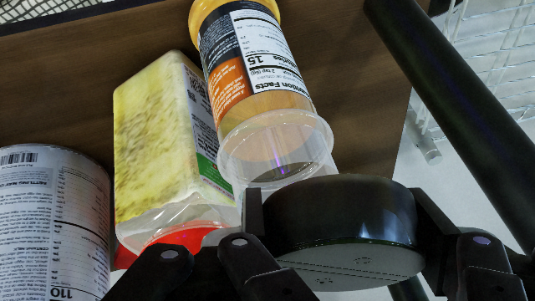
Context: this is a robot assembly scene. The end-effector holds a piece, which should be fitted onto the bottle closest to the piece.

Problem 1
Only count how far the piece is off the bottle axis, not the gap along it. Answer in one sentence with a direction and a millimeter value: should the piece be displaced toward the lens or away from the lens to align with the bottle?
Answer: It should be displaced 15.1 mm away from the lens.
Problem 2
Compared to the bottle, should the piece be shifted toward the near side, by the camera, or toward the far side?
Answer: Toward the far side, 15.1 mm.
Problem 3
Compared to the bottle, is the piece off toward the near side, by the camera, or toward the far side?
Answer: Toward the near side, 15.1 mm.
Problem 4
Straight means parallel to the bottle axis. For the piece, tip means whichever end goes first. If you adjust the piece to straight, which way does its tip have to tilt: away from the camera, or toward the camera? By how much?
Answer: Away from the camera, 4.3 degrees
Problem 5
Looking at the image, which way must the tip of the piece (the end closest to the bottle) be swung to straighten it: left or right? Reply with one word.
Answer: left
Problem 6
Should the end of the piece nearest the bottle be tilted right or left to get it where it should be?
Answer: left
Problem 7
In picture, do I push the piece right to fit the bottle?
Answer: No
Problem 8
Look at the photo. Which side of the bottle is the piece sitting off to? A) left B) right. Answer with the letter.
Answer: B
